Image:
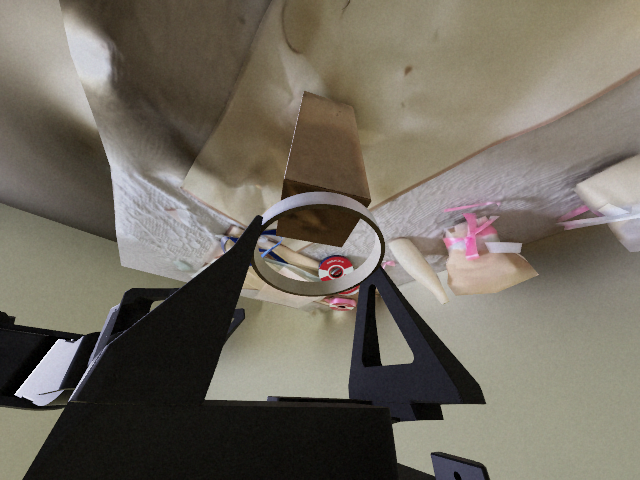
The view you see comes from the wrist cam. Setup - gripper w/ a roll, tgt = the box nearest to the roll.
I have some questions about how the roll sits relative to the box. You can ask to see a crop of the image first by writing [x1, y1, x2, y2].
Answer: [210, 100, 440, 330]
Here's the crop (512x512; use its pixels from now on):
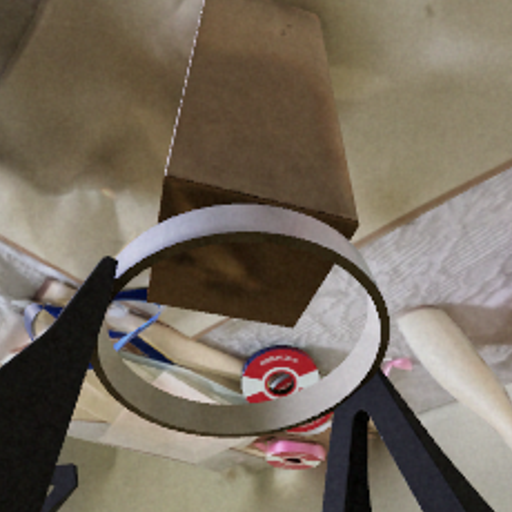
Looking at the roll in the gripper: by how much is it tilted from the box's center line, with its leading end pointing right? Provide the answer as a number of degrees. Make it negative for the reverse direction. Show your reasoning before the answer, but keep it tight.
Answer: Leading end at [239, 328]
10 mm back along its center line: [240, 354]
If it were straight, that would be at [237, 358]
The difference has a component of 2.9 px right
At about 3.62 px/mm, that's 2.9 / 3.62 = 0.8 mm
Its back end leans asin(0.8 / 10) = 5° that way, so its leading end points left
So: -5
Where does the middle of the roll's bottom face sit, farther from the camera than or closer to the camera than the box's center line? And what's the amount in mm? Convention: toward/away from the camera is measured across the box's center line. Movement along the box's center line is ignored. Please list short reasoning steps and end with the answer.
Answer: Leading end at [239, 328], box at [241, 268]
Gap along the axis ≈ 34.1 mm
Pushed straight on, it lands at [242, 245]
Its miss has a component of 22.9 px closer to the camera
Scale that way ≈ 2.0 px/mm
Offset = 22.9 / 2.0 = 11.4 mm
So: Closer, 11.4 mm
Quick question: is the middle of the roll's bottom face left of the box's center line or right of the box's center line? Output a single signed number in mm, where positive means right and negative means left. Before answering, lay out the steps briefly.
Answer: Leading end at [239, 328], box at [241, 268]
Gap along the axis ≈ 34.1 mm
Pushed straight on, it lands at [242, 245]
Its miss has a component of 0.4 px right
Scale that way ≈ 2.86 px/mm
Offset = 0.4 / 2.86 = 0.1 mm
So: 0.1
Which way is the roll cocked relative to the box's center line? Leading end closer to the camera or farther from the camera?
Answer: Farther
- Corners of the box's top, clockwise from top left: [163, 178], [361, 225], [293, 329], [145, 302]
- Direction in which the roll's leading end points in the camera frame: [-0.06, -0.68, 0.73]
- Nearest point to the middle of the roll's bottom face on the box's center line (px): [237, 349]
